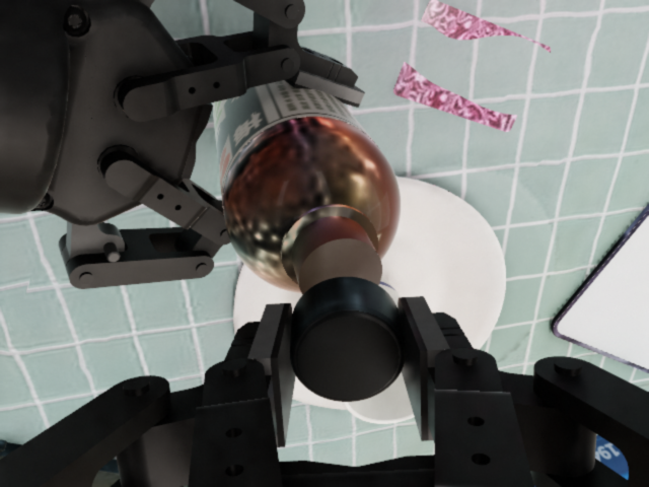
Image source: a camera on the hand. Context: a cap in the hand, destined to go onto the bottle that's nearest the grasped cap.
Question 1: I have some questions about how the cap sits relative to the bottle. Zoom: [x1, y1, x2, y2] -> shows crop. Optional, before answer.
[230, 160, 440, 370]
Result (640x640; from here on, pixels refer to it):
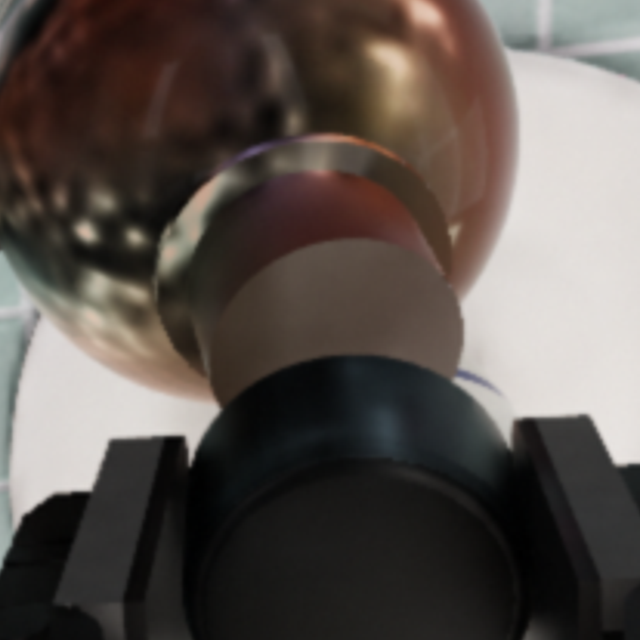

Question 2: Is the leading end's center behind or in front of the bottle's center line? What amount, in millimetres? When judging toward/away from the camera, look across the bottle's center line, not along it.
behind, 8.5 mm

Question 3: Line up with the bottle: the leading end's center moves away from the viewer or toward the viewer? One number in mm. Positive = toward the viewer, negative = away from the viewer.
8.5

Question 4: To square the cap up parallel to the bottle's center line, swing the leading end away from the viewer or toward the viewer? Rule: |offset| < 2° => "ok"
toward

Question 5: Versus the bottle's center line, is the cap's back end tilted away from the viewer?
no

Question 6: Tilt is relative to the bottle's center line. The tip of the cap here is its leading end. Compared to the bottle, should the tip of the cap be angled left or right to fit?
Left.

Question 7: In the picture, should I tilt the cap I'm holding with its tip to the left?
Yes
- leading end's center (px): (351, 496)
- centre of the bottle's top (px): (337, 353)
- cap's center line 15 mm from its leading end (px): (359, 596)
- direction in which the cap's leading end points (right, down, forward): [-0.01, -0.43, 0.90]
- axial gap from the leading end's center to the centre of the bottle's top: 10.1 mm
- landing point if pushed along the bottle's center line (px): (327, 433)
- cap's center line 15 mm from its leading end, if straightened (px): (392, 604)
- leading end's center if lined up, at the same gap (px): (363, 414)
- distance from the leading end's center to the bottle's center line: 9.3 mm
